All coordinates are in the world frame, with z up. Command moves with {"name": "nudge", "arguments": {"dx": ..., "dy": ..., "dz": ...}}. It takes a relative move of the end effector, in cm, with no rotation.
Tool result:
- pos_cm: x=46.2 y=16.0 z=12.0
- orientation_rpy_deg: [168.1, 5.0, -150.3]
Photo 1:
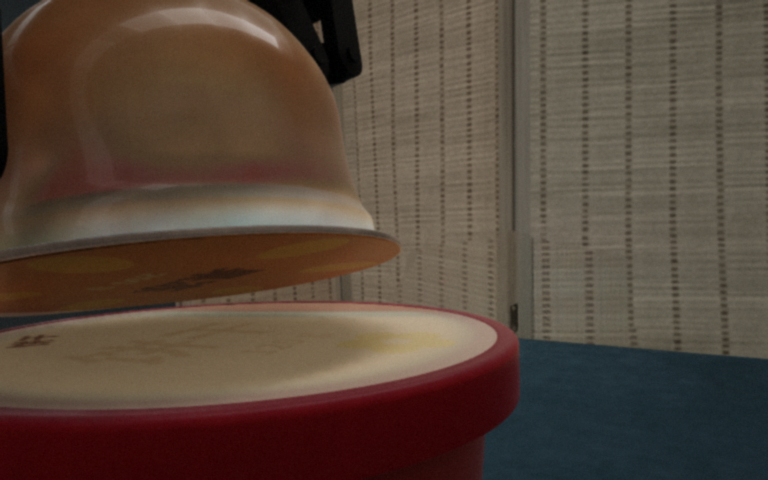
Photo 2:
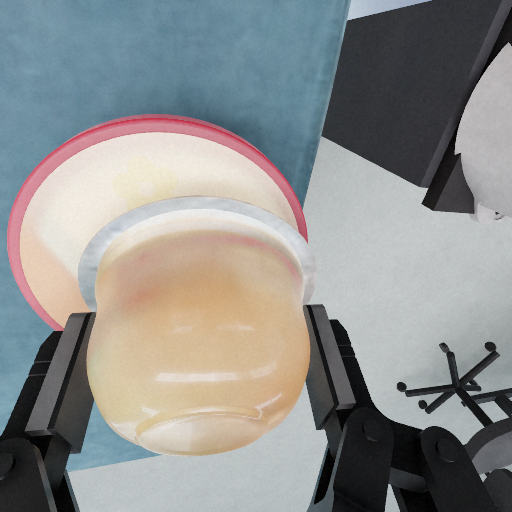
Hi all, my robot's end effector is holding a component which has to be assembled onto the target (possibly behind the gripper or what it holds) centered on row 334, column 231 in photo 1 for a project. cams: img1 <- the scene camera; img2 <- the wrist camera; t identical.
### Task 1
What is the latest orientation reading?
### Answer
[168.1, 5.0, -150.3]
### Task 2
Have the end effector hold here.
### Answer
{"name": "nudge", "arguments": {"dx": 0.0, "dy": 0.0, "dz": 0.0}}
